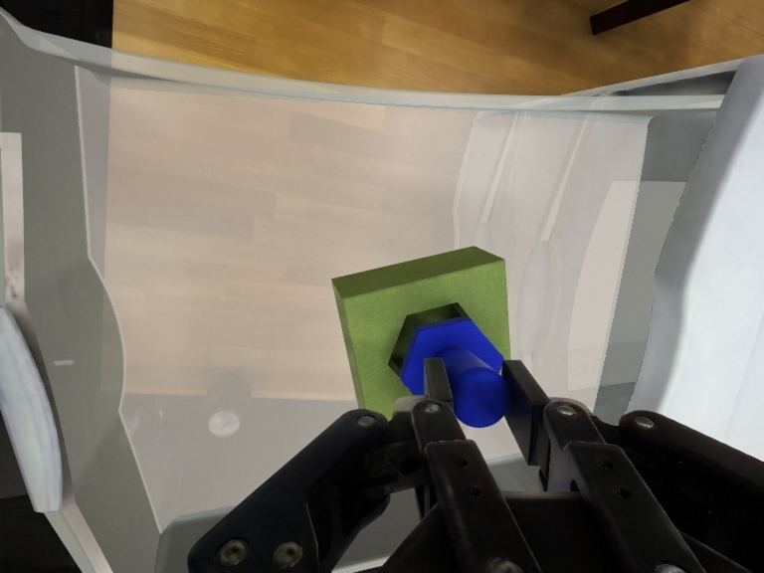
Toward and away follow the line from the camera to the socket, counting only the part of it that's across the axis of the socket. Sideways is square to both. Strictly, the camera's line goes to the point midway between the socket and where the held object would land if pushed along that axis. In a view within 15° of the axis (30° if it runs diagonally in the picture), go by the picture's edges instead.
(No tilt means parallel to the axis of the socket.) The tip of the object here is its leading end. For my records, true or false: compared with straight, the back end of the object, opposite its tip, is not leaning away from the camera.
True

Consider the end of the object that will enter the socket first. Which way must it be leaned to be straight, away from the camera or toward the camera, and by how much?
Toward the camera, 19°

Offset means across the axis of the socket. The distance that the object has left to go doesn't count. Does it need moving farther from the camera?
No.

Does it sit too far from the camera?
Yes.

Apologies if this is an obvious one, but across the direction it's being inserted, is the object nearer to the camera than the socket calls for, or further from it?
further
